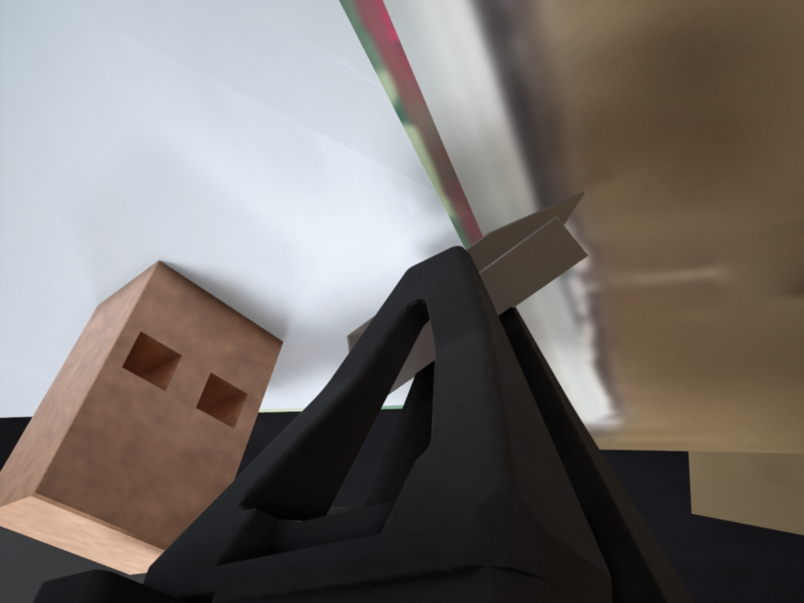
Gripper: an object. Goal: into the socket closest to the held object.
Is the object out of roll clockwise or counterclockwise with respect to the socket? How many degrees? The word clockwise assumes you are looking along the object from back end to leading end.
Counterclockwise, 1°

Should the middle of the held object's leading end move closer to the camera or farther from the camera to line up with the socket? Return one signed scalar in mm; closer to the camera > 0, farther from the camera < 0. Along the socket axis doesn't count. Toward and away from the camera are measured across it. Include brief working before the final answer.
Leading end at [366, 366], socket at [222, 400]
Gap along the axis ≈ 61.7 mm
Pushed straight in, it lands at [217, 421]
Its miss has a component of 12.5 px closer to the camera
Scale that way ≈ 3.14 px/mm
Offset = 12.5 / 3.14 = 4.0 mm
Answer: -4.0

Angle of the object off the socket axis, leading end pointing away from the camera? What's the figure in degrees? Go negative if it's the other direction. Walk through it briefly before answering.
If it were straight, the object would be seen about 46° from end-on
It's seen about 66° from end-on
Its back end leans 66 - 46 = 20° farther from the camera, so its leading end points closer to the camera
Answer: -20

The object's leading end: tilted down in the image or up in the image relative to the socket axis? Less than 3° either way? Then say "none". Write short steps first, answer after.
Leading end at [366, 366]
50 mm back along its center line: [558, 229]
If it were straight, that would be at [564, 292]
The difference has a component of 62.8 px up in the image
At about 5.49 px/mm, that's 62.8 / 5.49 = 11.4 mm
Its back end leans asin(11.4 / 50) = 13° that way, so its leading end points down in the image
Answer: Down
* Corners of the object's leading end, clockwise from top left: [346, 336], [382, 363], [386, 396], [349, 368]
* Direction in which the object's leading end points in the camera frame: [-0.76, 0.56, 0.32]
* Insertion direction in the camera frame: [-0.71, 0.31, 0.64]
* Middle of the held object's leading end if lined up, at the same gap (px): [370, 340]
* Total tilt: 23°
